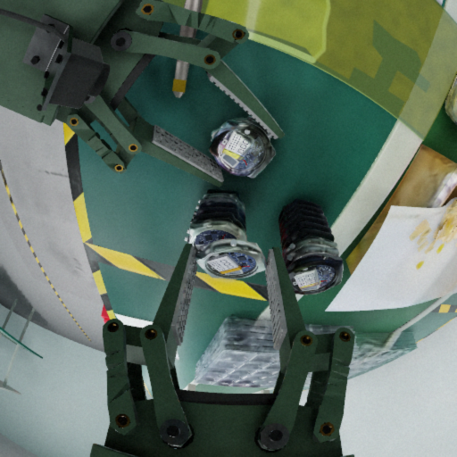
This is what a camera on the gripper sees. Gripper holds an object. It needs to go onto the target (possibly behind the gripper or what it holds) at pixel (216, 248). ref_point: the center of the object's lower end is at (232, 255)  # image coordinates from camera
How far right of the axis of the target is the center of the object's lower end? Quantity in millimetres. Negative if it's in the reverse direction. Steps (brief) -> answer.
Leading end at (232, 255), target at (216, 248)
Gap along the axis ≈ 5.5 mm
Pushed straight on, it lands at (232, 249)
Its miss has a component of 16.0 px right
Scale that way ≈ 1.34 px/mm
Offset = 16.0 / 1.34 = 11.9 mm
So: 11.9
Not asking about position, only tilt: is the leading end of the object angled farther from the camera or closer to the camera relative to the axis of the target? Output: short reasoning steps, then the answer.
If it were straight, the object would be seen about 49° from end-on
It's seen about 58° from end-on
Its tail end leans 58 - 49 = 9° farther from the camera, so its leading end points closer to the camera
So: closer
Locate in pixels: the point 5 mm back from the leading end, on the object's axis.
(231, 261)
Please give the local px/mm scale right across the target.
1.3
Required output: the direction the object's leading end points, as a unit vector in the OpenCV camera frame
[0.04, -0.78, 0.62]
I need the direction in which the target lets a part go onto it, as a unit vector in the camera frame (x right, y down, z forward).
[0.05, -0.67, 0.74]
